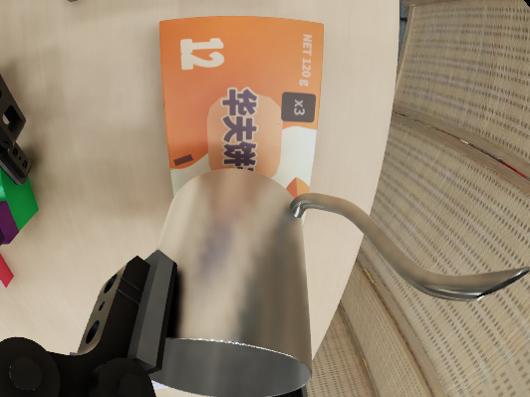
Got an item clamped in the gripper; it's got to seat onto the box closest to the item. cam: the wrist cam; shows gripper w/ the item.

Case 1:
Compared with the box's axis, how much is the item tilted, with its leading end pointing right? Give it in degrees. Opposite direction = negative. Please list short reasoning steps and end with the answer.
Leading end at (234, 227)
50 mm back along its center line: (225, 306)
If it were straight, that would be at (245, 298)
The difference has a component of 22.0 px left
At about 2.52 px/mm, that's 22.0 / 2.52 = 8.7 mm
Its tail end leans asin(8.7 / 50) = 10° that way, so its leading end points right
Answer: 10
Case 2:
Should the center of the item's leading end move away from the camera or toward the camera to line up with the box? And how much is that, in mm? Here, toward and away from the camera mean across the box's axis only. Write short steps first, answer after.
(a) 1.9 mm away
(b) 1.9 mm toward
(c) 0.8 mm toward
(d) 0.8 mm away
Leading end at (234, 227), box at (243, 203)
Gap along the axis ≈ 27.0 mm
Pushed straight on, it lands at (230, 203)
Its miss has a component of 2.7 px toward the camera
Scale that way ≈ 1.4 px/mm
Offset = 2.7 / 1.4 = 1.9 mm
Answer: a
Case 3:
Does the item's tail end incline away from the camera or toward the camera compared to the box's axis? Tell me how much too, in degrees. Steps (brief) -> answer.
Leading end at (234, 227)
50 mm back along its center line: (225, 306)
If it were straight, that would be at (245, 298)
The difference has a component of 6.6 px away from the camera
At about 1.62 px/mm, that's 6.6 / 1.62 = 4.1 mm
Its tail end leans asin(4.1 / 50) = 5° that way, so its leading end points toward the camera
Answer: 5° away
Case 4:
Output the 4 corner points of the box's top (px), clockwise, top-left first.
(157, 18), (325, 23), (287, 311), (192, 317)
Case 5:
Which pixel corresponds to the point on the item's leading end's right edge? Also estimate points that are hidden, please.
(301, 221)
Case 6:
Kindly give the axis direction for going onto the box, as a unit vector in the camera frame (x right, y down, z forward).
[-0.07, -0.58, 0.81]
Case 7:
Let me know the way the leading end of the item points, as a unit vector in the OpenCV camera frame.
[0.08, -0.67, 0.74]
